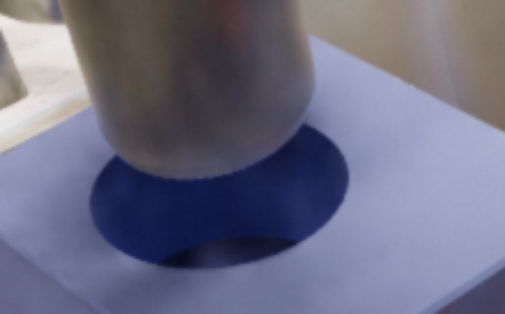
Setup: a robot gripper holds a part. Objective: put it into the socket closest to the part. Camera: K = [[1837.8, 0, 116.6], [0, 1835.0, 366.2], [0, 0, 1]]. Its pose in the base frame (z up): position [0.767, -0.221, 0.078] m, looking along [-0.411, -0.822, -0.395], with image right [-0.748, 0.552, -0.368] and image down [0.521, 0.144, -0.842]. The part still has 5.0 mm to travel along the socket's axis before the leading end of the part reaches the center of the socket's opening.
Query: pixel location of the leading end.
(209, 107)

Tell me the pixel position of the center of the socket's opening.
(218, 186)

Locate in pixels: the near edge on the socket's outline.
(229, 266)

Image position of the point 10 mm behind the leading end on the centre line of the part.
(193, 47)

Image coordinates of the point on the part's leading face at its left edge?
(104, 131)

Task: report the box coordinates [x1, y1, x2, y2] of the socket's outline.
[90, 112, 349, 269]

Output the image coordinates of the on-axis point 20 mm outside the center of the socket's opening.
(197, 52)

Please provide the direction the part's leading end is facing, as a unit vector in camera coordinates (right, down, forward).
[0.23, 0.65, 0.72]

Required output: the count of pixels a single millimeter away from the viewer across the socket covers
4.6

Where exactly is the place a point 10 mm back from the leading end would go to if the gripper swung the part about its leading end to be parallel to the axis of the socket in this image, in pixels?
(199, 41)

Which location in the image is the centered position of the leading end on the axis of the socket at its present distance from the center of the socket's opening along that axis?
(213, 154)

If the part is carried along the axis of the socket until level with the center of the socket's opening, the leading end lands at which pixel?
(213, 139)

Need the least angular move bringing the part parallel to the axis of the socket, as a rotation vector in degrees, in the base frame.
[2, -7, 3]

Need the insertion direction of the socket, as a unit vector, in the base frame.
[0.00, -0.34, -0.94]

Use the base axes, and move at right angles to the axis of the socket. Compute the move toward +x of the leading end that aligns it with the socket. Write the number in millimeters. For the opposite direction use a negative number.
7

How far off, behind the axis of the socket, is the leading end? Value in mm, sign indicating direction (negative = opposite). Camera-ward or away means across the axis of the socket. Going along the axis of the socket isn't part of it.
11

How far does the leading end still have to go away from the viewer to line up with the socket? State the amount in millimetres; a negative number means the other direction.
-11

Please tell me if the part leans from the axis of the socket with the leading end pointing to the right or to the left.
right

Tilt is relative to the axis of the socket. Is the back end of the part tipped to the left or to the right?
left

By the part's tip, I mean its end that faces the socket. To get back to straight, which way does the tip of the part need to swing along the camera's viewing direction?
Toward the camera
